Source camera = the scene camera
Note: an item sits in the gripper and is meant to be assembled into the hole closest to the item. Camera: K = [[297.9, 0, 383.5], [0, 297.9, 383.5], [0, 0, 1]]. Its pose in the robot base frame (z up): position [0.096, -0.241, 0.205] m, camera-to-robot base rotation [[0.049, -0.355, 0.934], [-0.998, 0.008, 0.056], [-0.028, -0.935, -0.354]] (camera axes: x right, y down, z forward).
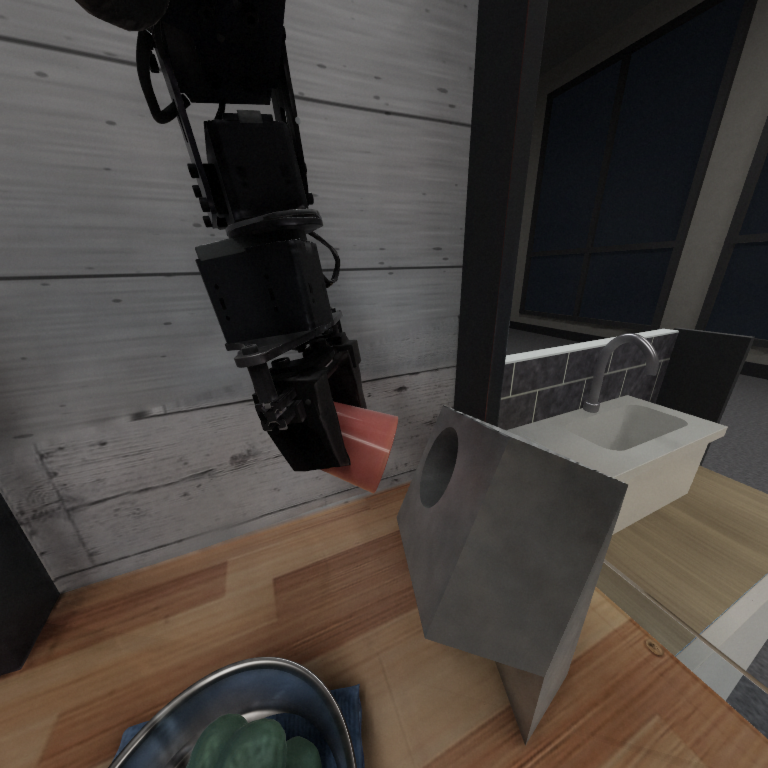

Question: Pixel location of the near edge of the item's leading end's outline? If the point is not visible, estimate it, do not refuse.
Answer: [389, 455]
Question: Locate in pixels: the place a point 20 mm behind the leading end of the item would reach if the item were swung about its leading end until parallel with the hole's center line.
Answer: [351, 440]
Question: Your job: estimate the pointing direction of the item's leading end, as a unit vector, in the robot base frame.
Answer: [-0.06, -0.94, -0.32]
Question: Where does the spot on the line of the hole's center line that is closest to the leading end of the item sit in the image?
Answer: [388, 446]
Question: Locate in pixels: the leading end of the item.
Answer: [386, 453]
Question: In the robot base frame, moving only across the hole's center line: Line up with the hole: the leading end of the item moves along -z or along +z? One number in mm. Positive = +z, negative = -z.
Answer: 2.9
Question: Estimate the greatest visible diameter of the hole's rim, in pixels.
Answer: 84 px
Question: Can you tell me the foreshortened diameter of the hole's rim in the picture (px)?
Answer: 30 px
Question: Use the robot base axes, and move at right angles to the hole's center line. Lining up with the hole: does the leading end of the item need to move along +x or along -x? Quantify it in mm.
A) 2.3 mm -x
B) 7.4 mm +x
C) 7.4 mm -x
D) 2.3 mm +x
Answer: D
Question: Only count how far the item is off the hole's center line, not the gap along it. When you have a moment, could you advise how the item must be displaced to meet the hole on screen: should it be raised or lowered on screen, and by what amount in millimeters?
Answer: Raised, 4.0 mm
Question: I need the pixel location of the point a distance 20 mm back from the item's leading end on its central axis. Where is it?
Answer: [351, 442]
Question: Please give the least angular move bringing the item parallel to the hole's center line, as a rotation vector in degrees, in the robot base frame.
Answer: [5, -2, 3]
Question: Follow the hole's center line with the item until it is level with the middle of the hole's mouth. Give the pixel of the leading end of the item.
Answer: [435, 472]
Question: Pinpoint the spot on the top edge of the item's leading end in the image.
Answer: [397, 416]
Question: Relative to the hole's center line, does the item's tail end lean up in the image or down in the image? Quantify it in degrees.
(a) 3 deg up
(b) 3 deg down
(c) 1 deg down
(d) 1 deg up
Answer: b
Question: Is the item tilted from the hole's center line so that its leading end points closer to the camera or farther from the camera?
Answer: closer
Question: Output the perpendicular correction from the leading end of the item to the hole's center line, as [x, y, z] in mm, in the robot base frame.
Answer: [2.3, -1.3, 2.9]
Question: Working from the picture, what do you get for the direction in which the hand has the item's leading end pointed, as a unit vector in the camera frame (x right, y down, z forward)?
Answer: [0.95, 0.32, 0.00]
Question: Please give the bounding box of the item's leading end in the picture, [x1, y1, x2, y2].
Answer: [373, 416, 398, 493]
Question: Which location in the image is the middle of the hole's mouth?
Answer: [437, 465]
